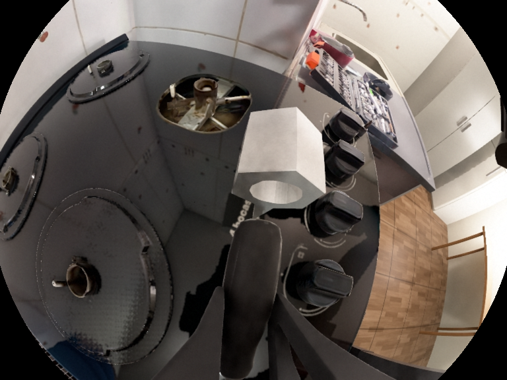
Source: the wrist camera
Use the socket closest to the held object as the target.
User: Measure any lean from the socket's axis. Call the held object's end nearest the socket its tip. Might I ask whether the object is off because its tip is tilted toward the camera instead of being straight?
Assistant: Yes
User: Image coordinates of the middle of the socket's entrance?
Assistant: (275, 193)
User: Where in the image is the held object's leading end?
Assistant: (260, 221)
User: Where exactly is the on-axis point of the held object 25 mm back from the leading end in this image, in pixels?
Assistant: (252, 269)
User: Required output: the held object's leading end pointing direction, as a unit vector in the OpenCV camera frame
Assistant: [0.16, -0.93, 0.32]
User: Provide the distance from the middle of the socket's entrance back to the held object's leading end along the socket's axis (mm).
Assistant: 16
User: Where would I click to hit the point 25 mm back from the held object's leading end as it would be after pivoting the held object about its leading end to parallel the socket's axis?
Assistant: (253, 270)
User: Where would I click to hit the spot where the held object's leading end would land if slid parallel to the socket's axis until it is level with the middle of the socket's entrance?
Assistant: (264, 192)
